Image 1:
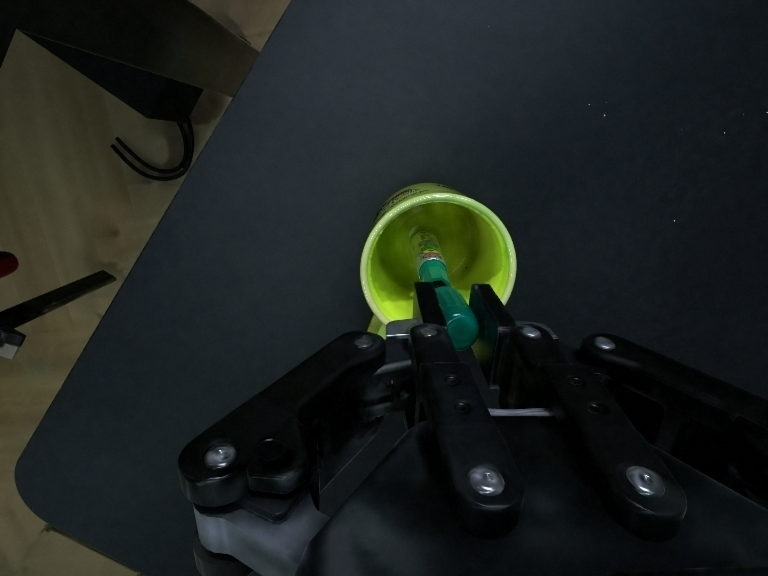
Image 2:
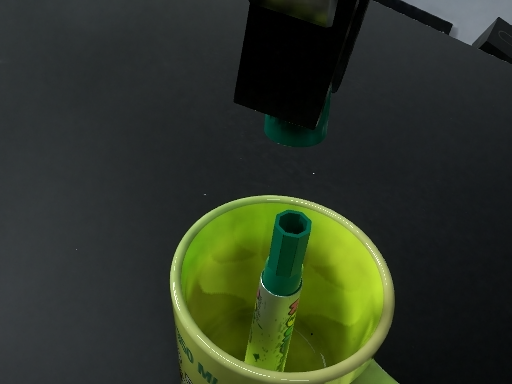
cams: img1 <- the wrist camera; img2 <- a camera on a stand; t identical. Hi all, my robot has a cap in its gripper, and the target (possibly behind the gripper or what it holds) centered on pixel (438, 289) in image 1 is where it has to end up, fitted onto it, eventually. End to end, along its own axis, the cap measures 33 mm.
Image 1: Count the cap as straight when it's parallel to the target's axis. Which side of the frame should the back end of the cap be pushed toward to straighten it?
Left

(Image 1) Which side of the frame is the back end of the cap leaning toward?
Right

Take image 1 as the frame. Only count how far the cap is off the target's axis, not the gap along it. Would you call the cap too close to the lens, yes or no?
Yes

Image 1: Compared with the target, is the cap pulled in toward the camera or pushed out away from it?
Pulled in

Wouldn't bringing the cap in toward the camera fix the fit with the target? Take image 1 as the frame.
No

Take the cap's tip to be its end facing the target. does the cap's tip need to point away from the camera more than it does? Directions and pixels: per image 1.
no
